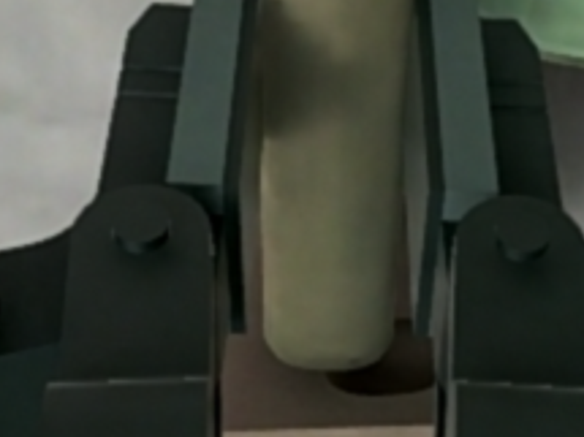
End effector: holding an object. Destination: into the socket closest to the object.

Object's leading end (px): (328, 337)
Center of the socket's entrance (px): (389, 356)
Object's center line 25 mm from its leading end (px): (332, 205)
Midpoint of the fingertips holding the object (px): (335, 68)
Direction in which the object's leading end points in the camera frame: [-0.10, 0.69, 0.72]
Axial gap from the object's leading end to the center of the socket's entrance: 1.4 mm
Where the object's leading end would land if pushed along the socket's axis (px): (329, 343)

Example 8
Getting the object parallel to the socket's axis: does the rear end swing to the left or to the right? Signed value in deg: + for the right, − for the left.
-7

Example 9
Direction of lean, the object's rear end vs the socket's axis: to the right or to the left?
Right

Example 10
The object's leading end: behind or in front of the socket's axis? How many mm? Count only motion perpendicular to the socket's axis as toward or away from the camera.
3.9 mm behind

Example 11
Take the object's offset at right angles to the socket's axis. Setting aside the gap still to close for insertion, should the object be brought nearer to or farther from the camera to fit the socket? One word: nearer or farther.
nearer
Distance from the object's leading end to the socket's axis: 9.0 mm
